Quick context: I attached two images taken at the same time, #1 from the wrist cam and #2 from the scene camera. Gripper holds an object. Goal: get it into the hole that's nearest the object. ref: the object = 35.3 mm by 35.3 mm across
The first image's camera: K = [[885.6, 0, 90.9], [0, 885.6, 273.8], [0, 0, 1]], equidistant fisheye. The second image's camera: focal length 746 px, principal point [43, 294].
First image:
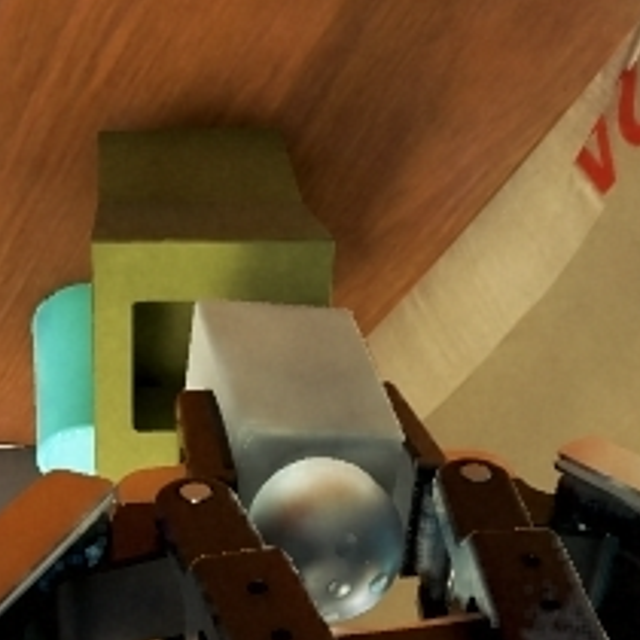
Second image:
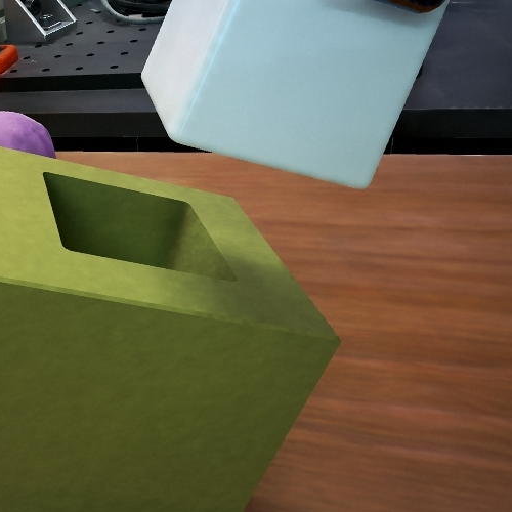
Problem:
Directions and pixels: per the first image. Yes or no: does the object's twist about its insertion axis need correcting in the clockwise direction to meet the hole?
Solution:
No
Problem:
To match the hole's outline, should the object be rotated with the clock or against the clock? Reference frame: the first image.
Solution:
against
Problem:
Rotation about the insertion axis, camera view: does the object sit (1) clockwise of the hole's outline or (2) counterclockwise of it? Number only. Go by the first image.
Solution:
1
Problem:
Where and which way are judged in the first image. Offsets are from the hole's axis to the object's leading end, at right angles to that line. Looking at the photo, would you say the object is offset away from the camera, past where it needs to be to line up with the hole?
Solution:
No
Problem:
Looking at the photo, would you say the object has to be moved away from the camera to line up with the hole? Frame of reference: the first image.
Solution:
Yes
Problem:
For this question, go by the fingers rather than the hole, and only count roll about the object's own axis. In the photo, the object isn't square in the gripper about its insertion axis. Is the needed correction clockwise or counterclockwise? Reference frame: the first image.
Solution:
Counterclockwise
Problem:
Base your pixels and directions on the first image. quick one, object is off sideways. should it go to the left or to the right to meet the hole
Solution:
to the left
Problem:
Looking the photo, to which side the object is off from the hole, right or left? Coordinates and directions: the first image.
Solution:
Right
